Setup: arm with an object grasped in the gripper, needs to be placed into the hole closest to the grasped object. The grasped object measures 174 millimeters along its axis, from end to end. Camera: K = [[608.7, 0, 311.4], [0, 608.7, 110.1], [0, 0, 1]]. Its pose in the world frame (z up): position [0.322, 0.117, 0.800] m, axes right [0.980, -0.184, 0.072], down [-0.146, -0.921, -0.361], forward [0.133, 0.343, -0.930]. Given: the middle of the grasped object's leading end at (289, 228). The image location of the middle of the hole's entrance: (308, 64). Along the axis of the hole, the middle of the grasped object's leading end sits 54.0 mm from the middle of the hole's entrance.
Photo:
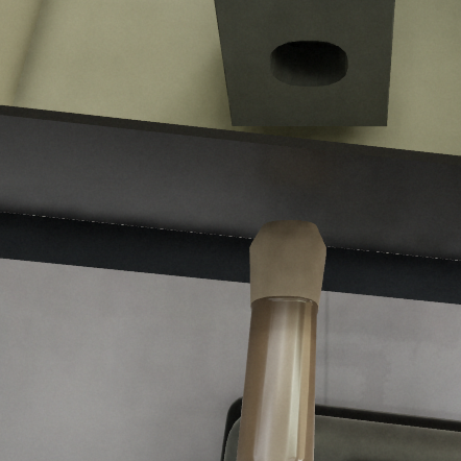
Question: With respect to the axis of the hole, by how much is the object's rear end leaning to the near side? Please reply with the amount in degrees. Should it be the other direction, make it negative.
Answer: 1
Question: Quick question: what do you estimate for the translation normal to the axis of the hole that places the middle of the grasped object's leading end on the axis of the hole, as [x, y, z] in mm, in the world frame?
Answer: [2.2, 2.7, 5.6]
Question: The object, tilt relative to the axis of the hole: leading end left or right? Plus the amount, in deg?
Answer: 1 degree left
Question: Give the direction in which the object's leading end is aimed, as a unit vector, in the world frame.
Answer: [0.21, 0.83, -0.51]
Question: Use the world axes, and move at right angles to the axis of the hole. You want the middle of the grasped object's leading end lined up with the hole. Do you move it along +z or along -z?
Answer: +z
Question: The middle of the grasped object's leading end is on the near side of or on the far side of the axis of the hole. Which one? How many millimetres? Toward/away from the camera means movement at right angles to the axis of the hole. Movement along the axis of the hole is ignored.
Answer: 6 mm to the far side
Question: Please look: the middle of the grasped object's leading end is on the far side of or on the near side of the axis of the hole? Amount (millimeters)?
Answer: 6 mm to the far side
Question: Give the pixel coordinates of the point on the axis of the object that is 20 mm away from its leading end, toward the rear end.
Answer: (284, 308)
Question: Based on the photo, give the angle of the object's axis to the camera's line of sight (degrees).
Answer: 49
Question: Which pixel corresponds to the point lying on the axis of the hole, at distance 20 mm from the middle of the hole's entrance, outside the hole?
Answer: (305, 108)
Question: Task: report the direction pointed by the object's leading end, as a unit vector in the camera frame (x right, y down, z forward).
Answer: [0.02, -0.62, 0.79]
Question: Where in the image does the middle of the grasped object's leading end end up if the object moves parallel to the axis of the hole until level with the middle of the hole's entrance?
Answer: (301, 82)
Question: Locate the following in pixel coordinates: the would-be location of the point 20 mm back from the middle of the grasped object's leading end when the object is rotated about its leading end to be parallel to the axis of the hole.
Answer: (282, 309)
